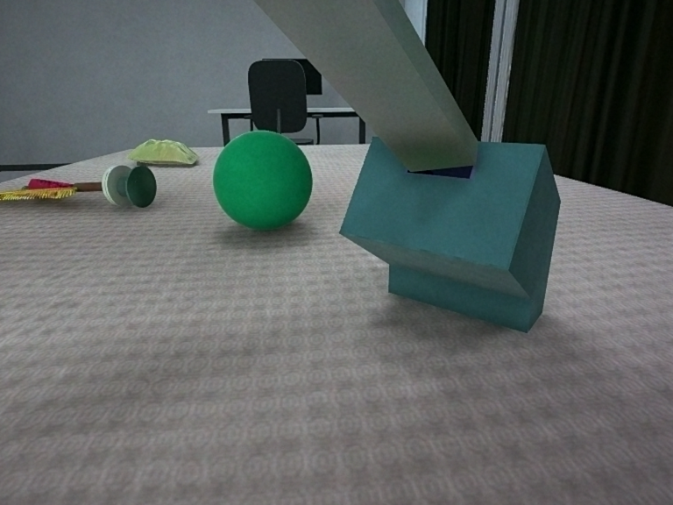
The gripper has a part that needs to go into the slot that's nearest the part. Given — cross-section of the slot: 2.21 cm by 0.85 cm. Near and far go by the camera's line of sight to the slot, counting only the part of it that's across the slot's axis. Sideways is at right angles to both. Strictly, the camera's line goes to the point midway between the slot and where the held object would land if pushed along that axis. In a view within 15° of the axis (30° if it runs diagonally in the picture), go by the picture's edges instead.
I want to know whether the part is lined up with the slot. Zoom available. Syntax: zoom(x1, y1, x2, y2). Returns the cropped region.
zoom(350, 50, 550, 250)
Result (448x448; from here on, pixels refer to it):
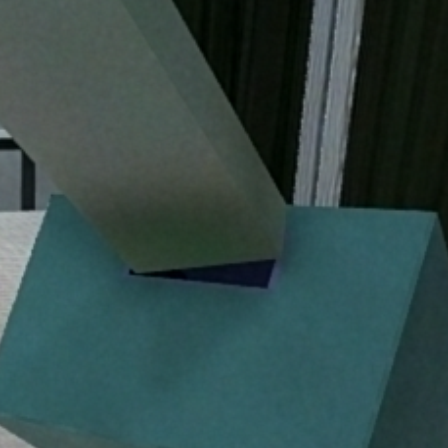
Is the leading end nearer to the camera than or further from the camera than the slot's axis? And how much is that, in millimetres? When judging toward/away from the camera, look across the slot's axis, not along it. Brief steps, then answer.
Leading end at [208, 241], slot at [202, 254]
Gap along the axis ≈ 4.5 mm
Pushed straight in, it lands at [218, 255]
Its miss has a component of 9.7 px nearer to the camera
Scale that way ≈ 5.67 px/mm
Offset = 9.7 / 5.67 = 1.7 mm
Final answer: 1.7 mm nearer
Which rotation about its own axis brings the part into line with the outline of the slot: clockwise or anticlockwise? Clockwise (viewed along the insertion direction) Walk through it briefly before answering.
Across its leading end, its midline runs from [139, 249] to [285, 232]
Matched to the slot, that would run from [142, 236] to [282, 246]
So it's rolled about 11° anticlockwise
Final answer: clockwise
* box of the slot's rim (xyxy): [128, 224, 284, 288]
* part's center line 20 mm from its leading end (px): [155, 168]
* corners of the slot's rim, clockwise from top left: [144, 224], [284, 233], [267, 288], [128, 274]
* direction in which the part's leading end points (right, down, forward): [0.53, 0.28, 0.80]
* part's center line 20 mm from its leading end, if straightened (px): [157, 167]
